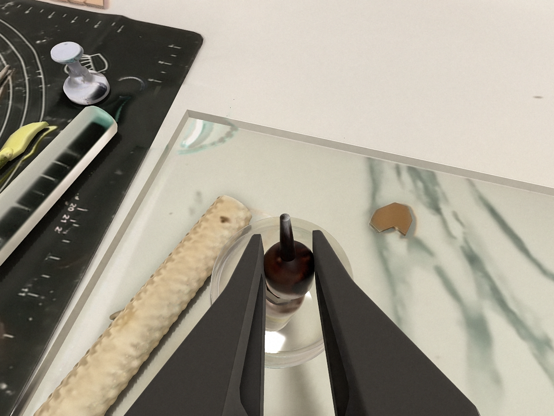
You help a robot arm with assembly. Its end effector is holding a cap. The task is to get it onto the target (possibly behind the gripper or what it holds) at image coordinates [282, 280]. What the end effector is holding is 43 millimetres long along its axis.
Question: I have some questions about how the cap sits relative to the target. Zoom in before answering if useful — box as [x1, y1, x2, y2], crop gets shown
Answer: [230, 180, 360, 310]
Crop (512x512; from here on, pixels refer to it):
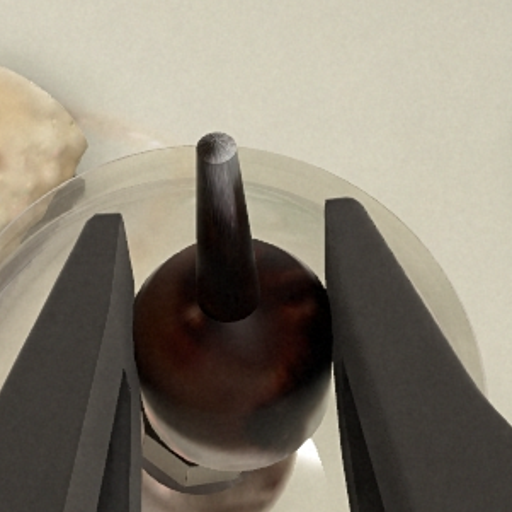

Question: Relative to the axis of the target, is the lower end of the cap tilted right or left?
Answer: right

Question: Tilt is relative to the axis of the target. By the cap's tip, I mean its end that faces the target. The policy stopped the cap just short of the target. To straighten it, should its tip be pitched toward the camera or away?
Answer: Its tip should be pitched away from the camera.

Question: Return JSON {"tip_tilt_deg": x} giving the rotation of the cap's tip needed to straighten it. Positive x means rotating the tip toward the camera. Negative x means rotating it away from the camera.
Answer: {"tip_tilt_deg": -8}
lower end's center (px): (236, 386)
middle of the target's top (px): (206, 396)
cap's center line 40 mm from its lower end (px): (217, 163)
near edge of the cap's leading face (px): (205, 472)
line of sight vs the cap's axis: 27 degrees
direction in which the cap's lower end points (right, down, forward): [0.07, 0.63, 0.77]
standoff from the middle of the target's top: 4.4 mm
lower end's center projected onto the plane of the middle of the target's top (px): (232, 397)
